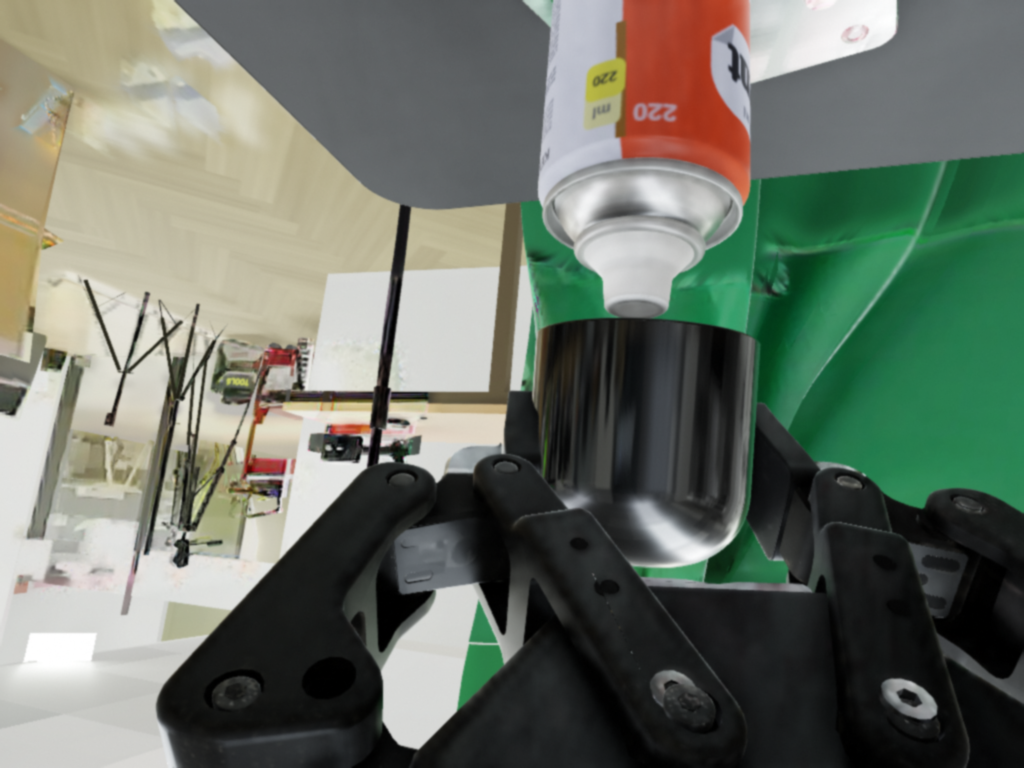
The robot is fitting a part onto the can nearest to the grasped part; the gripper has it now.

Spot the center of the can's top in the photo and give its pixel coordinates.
(635,310)

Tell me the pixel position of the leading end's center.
(644,342)

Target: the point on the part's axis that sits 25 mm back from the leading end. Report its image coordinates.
(638,443)

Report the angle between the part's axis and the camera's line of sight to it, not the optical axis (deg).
79

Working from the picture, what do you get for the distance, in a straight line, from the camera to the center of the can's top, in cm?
16.6 cm

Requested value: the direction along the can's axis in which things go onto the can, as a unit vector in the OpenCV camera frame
[0.08, -0.97, 0.23]

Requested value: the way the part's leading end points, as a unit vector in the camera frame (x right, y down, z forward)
[0.09, -0.99, 0.11]

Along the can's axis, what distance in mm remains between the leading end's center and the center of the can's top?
7.5 mm

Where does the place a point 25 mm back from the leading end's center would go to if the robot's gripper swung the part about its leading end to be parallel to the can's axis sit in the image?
(640,442)

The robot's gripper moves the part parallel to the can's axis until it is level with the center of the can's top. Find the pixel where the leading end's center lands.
(645,313)

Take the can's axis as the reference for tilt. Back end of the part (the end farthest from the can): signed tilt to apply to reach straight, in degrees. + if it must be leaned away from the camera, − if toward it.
-6°

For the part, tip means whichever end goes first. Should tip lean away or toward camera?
away

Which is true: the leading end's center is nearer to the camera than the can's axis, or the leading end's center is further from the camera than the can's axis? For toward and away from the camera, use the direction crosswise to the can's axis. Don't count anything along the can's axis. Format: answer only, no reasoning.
Further

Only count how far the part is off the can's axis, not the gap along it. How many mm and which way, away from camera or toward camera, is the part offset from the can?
2.1 mm away from the camera.

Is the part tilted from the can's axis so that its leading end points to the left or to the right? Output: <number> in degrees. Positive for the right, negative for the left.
1

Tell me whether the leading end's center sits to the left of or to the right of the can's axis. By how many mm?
2.4 mm right

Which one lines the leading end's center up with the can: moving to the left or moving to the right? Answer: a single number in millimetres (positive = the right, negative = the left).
-2.4

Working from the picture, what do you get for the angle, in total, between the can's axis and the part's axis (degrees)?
7
